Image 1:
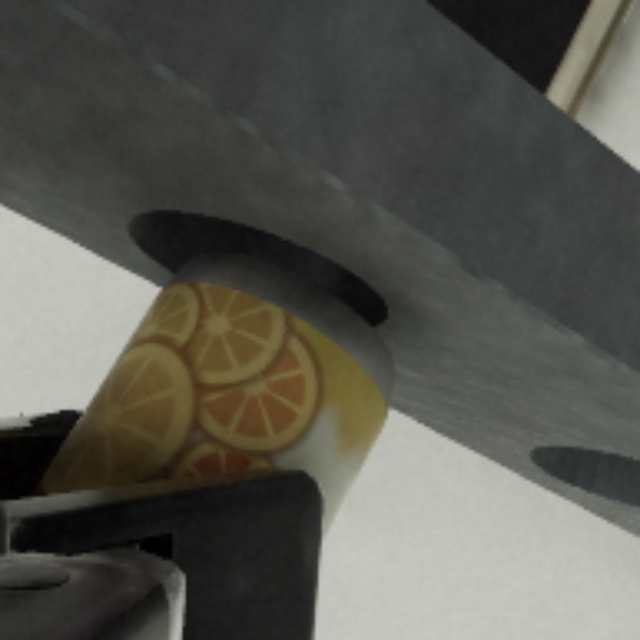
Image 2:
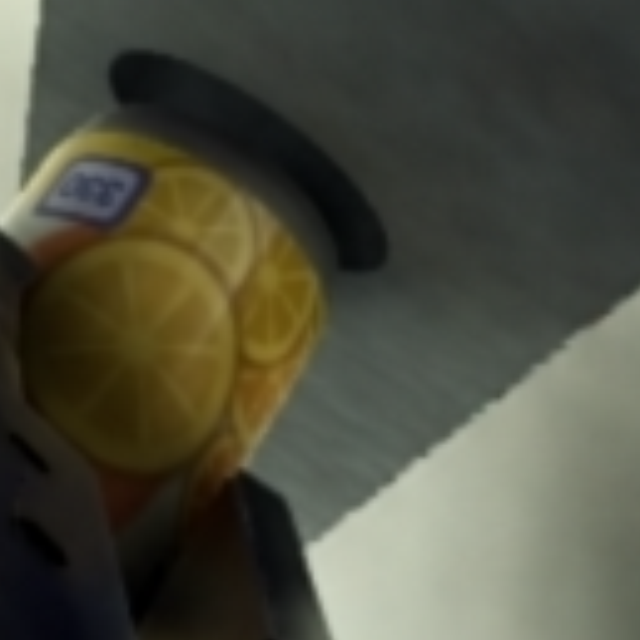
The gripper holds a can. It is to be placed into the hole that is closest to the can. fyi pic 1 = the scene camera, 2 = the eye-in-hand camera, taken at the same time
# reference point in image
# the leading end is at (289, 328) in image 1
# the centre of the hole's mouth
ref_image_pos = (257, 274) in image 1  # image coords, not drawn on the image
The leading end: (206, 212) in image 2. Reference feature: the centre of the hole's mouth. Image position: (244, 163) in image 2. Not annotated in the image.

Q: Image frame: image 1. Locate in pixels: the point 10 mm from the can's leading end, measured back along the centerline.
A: (246, 404)
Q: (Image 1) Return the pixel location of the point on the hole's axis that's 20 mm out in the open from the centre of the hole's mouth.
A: (195, 452)
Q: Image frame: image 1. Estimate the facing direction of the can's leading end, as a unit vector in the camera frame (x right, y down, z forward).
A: [0.43, -0.81, 0.41]
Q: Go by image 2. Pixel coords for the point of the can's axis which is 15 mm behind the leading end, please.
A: (119, 341)
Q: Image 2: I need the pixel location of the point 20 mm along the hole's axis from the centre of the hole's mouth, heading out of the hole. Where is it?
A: (106, 353)
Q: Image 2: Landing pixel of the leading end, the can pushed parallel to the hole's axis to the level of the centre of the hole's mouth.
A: (228, 182)
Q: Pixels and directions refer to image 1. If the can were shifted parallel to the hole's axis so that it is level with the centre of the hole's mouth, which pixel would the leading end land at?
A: (299, 299)
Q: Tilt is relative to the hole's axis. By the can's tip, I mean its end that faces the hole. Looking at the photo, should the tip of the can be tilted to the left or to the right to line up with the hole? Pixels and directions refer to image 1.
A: To the left.
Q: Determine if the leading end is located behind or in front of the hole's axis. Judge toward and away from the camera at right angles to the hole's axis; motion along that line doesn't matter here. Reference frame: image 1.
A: behind
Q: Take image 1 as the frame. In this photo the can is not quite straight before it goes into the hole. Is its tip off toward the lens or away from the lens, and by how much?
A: Away from the lens, 10°
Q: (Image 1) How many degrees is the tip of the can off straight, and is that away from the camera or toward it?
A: 10°, away from the camera
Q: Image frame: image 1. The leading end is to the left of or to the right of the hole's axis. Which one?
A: right
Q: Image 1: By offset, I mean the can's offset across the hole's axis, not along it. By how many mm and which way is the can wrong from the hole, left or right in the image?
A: 5 mm right
